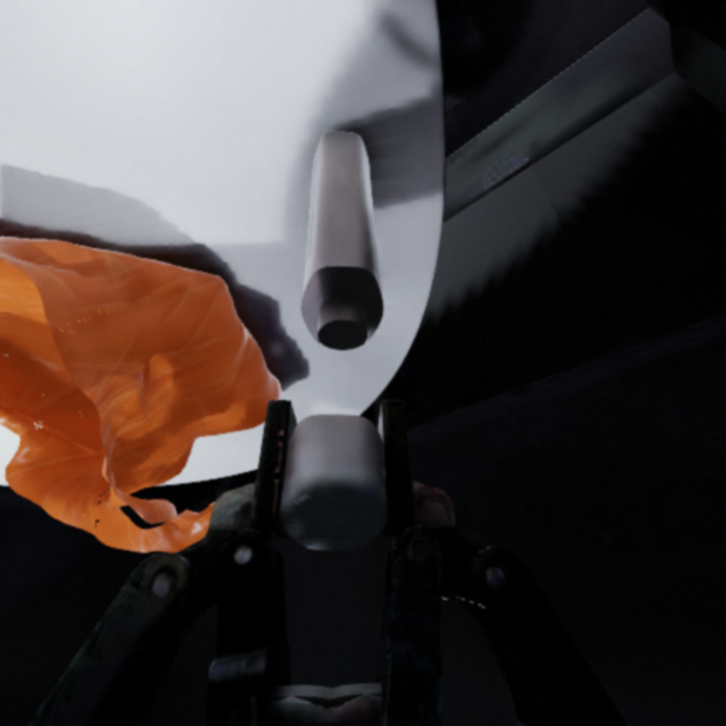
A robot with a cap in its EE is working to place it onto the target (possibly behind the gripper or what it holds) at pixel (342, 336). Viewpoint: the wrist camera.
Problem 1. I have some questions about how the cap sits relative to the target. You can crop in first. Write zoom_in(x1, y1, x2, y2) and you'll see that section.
zoom_in(170, 260, 500, 590)
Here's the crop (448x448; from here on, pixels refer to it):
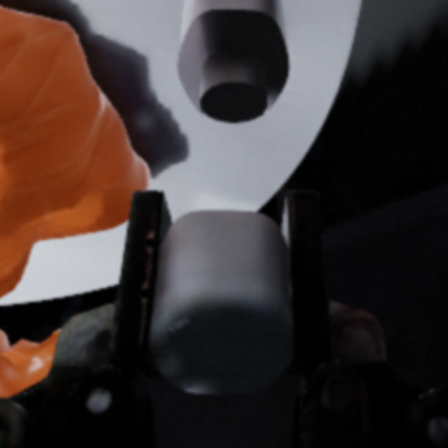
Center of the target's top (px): (233, 104)
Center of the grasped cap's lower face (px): (224, 267)
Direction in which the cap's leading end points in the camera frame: [-0.02, -0.71, 0.70]
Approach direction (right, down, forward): [-0.03, -0.82, 0.57]
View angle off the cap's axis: 59°
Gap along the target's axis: 42.3 mm
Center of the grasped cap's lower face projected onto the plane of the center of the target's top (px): (226, 123)
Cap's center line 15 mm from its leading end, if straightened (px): (224, 333)
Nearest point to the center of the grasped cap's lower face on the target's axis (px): (233, 253)
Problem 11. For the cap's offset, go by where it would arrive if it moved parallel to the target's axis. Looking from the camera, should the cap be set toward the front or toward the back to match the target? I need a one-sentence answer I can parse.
It should be set toward the front.
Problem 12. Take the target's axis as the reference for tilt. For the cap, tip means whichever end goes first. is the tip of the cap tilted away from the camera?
yes
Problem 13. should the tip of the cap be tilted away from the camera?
no
